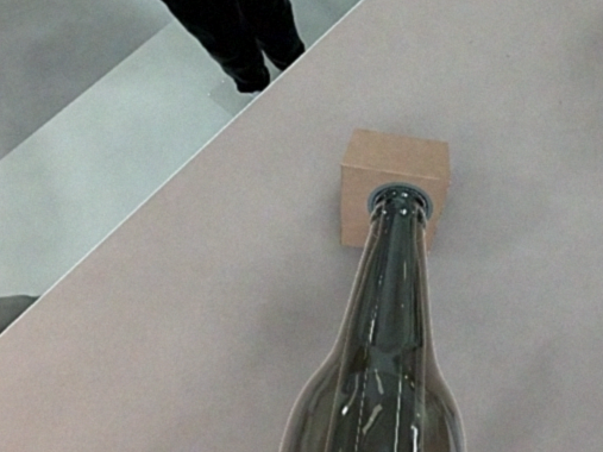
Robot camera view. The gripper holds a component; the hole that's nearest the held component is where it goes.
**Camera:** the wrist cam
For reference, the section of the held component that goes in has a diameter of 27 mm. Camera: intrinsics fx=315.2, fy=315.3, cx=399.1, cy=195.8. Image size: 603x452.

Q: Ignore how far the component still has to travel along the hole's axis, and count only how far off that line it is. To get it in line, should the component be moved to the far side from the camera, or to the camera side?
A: To the far side from the camera, 7 mm.

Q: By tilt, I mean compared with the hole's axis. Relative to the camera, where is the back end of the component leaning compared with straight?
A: Away from the camera

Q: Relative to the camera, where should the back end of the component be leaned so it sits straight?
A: Toward the camera
